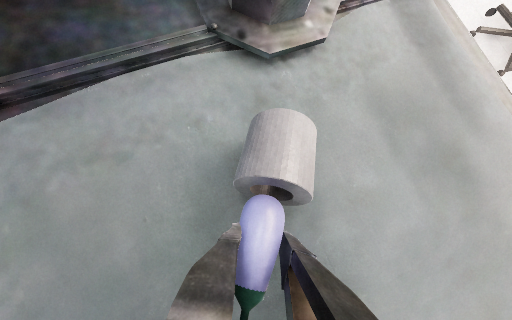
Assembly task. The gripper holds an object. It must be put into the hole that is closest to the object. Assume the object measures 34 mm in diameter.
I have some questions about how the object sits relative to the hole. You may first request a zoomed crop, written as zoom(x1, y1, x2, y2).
zoom(160, 90, 390, 320)
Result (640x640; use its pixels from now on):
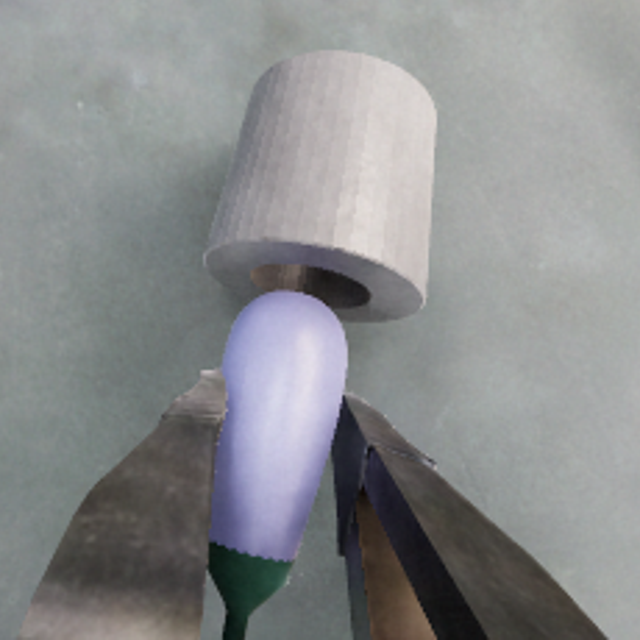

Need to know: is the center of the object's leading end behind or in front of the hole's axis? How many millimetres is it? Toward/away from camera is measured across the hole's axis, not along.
Unclear from this view: probably between 4.0 mm in front and 7.0 mm behind. A closer look or another angle would help.
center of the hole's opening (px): x=309, y=287
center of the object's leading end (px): x=296, y=295
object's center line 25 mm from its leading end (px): x=280, y=382
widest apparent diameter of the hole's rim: 124 px
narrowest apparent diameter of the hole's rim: 39 px
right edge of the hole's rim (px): x=370, y=300
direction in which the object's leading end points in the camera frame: [0.20, -0.86, 0.47]
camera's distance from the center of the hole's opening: 14.5 cm
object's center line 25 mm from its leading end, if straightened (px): x=280, y=382
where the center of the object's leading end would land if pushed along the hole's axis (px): x=298, y=287
